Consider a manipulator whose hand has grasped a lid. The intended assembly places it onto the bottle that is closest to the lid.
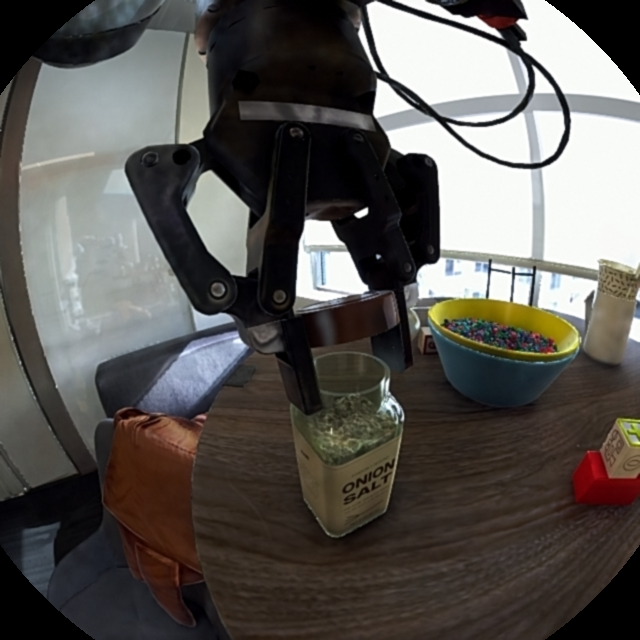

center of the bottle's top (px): [345, 370]
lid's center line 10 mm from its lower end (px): [338, 306]
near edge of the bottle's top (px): [345, 396]
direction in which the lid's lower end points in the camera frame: [0.22, 0.97, 0.12]
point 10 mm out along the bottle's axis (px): [345, 349]
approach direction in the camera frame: [0.05, 0.95, 0.32]
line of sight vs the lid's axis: 79.5°
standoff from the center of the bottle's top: 18.0 mm
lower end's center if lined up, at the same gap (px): [344, 331]
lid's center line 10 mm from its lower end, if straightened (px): [343, 307]
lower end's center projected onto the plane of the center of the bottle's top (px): [344, 369]
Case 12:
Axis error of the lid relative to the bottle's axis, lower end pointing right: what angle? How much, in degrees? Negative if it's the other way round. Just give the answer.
10.9
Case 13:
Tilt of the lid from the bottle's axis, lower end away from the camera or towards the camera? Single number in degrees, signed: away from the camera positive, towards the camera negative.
-10.4
